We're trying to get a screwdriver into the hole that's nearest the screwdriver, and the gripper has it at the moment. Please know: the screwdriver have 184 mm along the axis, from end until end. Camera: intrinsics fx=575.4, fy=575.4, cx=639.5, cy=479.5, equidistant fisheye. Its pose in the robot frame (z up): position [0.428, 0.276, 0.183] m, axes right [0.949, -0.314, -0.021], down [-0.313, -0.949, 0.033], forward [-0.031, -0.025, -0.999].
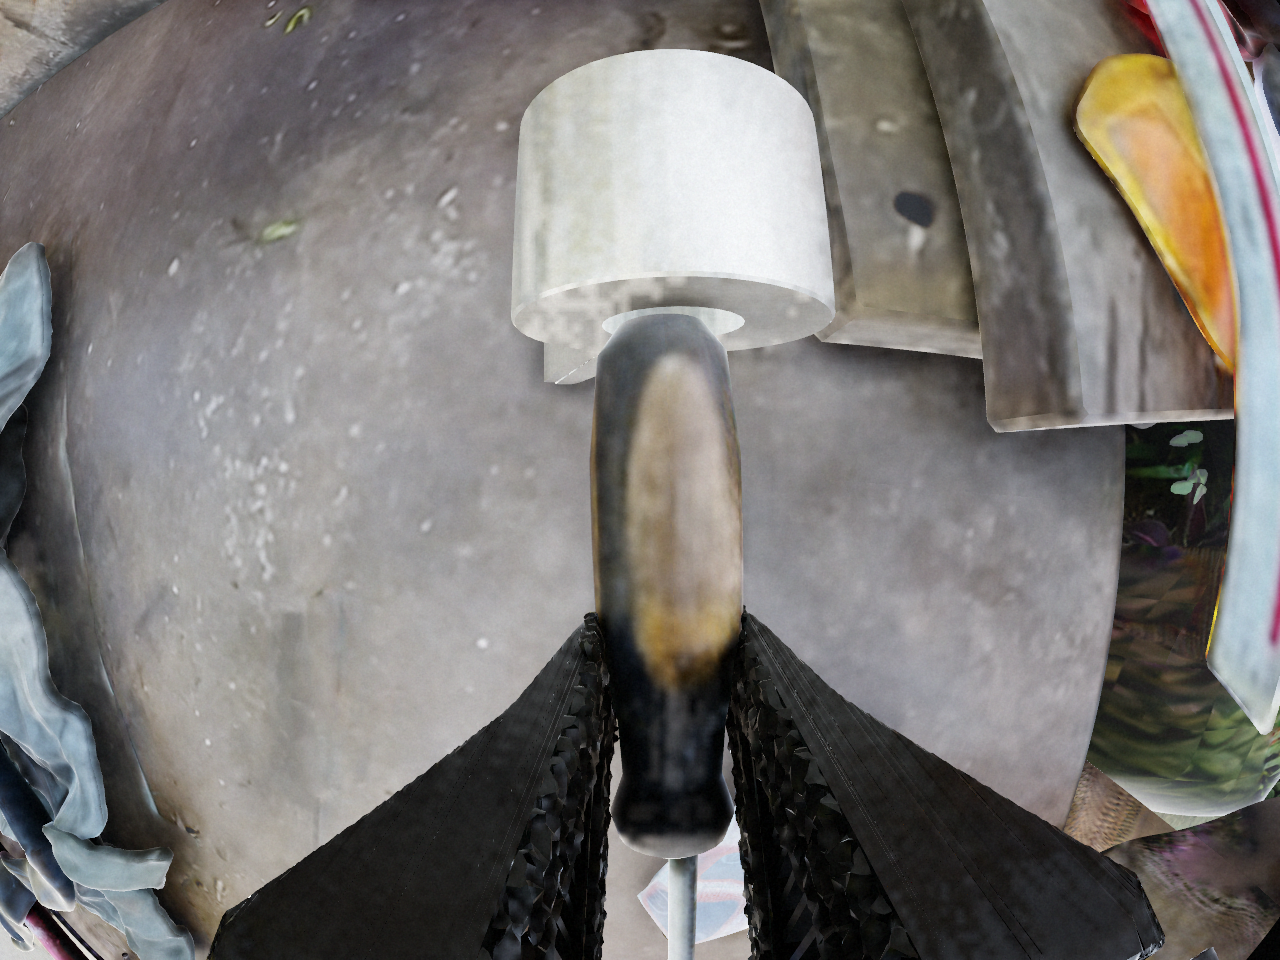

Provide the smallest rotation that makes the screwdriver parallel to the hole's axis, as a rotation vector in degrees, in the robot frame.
[6, -2, 0]

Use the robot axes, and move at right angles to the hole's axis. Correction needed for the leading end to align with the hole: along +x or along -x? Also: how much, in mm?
2.3 mm +x

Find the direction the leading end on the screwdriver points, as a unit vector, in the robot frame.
[0.29, 0.95, -0.11]

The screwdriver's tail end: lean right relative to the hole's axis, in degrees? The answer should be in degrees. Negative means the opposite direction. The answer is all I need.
+1

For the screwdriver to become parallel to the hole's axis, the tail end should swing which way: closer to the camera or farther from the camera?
farther

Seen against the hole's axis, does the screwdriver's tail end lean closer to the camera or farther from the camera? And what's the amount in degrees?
6° closer

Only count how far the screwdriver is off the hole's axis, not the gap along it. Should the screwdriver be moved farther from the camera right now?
Yes

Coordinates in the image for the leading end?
(661, 323)

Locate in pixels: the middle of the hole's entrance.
(673, 325)

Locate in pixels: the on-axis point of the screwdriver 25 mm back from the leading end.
(665, 473)

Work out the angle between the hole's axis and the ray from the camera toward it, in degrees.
77

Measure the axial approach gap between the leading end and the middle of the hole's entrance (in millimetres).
2.1

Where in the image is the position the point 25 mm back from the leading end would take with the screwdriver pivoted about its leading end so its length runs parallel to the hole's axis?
(663, 474)

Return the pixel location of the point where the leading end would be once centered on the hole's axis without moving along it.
(673, 336)

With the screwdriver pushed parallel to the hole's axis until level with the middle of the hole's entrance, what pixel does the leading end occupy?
(661, 310)
